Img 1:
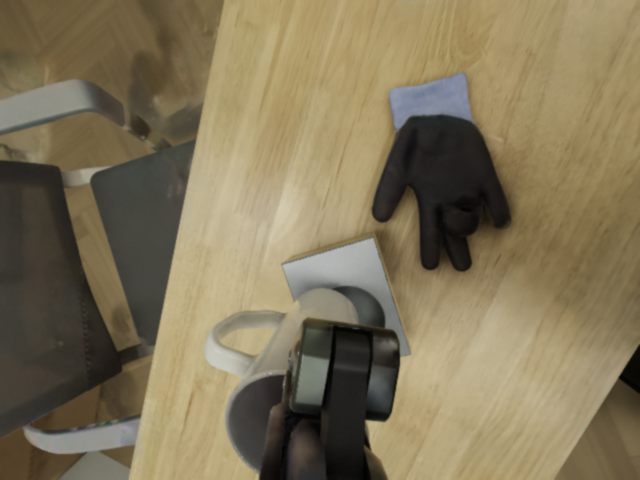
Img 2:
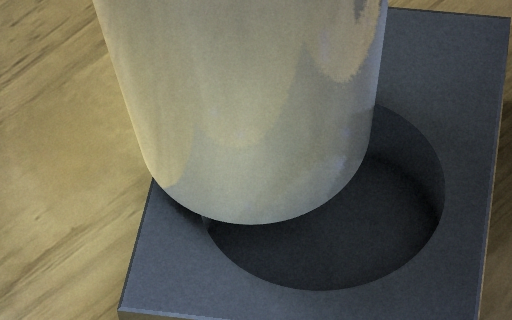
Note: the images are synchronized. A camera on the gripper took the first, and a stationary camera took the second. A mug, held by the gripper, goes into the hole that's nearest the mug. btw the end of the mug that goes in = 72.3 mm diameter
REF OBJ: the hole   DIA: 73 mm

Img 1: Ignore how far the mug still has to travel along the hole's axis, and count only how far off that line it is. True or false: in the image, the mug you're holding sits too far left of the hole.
True
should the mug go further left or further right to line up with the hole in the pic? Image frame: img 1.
further right
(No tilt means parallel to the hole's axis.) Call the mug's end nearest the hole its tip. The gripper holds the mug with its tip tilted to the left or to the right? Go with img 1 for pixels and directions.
The tip is tilted to the left.
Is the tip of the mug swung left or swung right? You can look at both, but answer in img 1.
It's swung left.
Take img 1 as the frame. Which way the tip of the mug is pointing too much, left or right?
It points too much to the left.
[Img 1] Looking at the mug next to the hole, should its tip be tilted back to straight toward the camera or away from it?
Its tip should be tilted back away from the camera.
